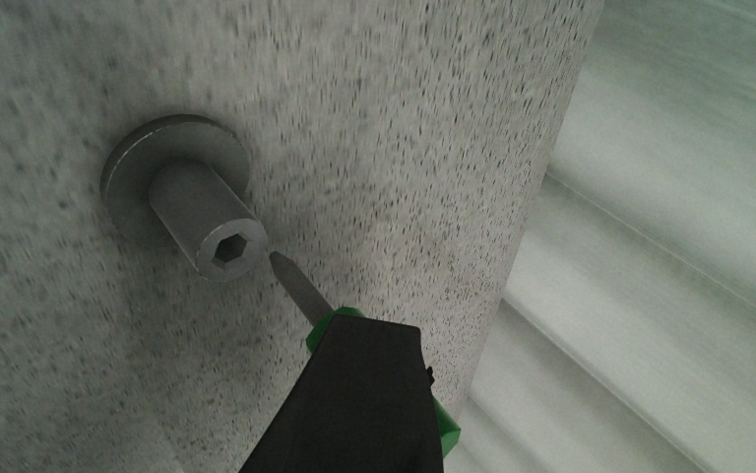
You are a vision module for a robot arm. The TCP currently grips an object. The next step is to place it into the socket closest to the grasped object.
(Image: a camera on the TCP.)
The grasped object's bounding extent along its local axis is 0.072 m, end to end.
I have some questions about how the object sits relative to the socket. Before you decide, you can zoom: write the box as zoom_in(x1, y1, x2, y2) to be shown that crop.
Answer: zoom_in(170, 170, 360, 360)
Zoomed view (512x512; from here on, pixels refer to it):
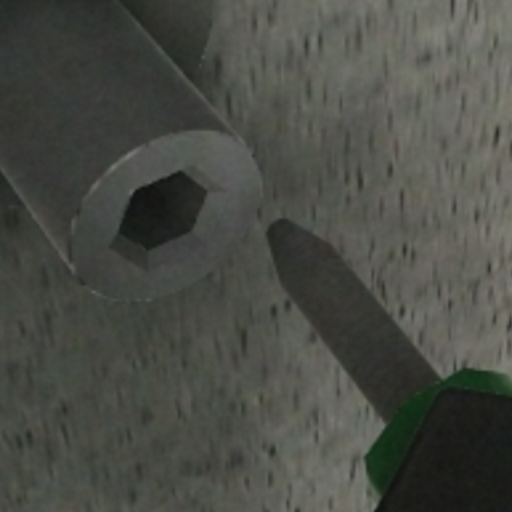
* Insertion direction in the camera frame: [-0.61, -0.57, 0.55]
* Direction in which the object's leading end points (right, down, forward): [-0.59, -0.59, 0.55]
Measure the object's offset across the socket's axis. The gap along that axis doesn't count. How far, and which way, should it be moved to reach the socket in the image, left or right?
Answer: 8 mm left
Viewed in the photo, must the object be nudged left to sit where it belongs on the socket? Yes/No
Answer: Yes
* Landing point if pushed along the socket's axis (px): (258, 205)
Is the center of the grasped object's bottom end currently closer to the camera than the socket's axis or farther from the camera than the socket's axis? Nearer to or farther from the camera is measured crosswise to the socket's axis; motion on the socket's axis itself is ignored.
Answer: Farther
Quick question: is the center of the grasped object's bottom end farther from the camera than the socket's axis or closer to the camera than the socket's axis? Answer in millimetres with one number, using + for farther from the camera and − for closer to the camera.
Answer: +7
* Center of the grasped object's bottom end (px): (277, 228)
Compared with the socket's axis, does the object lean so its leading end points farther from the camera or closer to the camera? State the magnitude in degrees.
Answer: 0°
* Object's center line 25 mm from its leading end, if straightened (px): (405, 377)
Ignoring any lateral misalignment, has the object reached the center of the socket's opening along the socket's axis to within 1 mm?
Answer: No
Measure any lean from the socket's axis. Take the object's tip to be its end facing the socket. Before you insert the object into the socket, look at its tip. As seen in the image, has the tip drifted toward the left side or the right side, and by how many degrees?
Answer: The right side, 2 degrees
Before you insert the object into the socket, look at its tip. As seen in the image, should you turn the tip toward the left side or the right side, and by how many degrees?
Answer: The left side, 2 degrees
